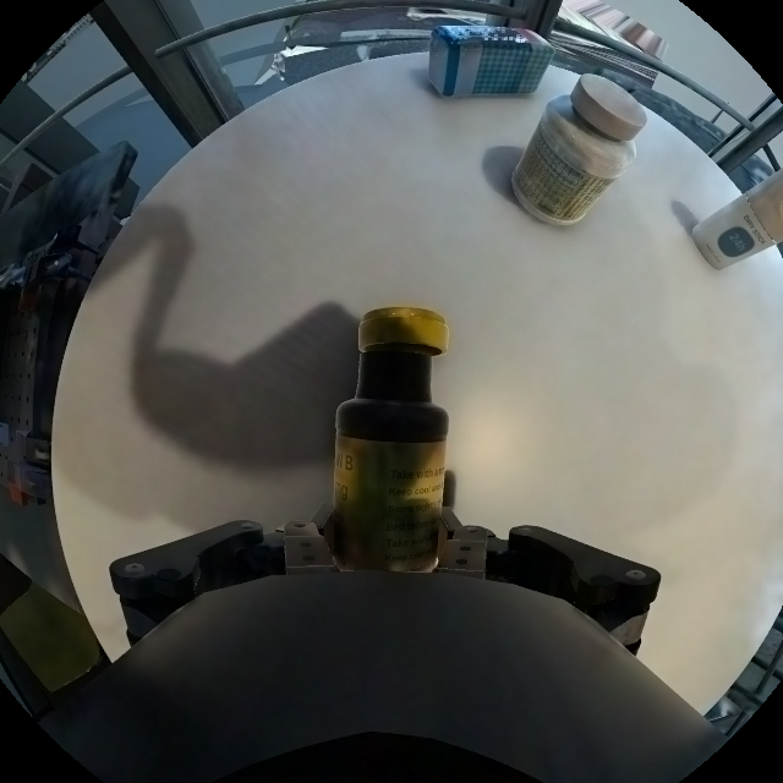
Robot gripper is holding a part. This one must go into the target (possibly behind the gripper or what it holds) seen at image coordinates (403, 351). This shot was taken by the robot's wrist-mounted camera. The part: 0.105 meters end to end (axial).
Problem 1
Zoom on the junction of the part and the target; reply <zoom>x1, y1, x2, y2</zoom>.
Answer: <zoom>240, 250, 620, 630</zoom>
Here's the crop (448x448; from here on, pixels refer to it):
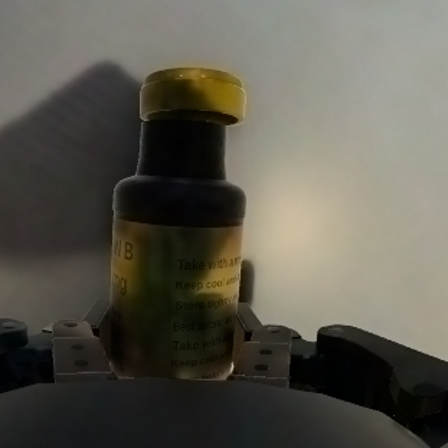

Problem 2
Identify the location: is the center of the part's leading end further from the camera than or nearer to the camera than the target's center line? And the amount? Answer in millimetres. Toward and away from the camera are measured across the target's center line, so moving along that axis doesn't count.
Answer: Hard to tell from this view: somewhere between 16.0 mm nearer and 3.0 mm nearer. A closer look or another angle would help.

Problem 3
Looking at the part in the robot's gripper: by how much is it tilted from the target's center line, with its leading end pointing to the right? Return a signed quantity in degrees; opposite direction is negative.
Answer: +1
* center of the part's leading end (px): [184, 126]
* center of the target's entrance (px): [192, 119]
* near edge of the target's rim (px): [193, 109]
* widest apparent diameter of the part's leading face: 85 px
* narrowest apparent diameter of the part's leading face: 12 px
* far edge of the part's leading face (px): [184, 131]
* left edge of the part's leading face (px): [141, 124]
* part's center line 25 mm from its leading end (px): [180, 192]
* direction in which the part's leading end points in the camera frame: [0.06, -1.00, 0.04]
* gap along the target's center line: 3.7 mm
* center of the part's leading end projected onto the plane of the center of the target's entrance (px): [184, 116]
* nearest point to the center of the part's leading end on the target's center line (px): [191, 128]
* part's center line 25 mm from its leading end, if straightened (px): [181, 193]
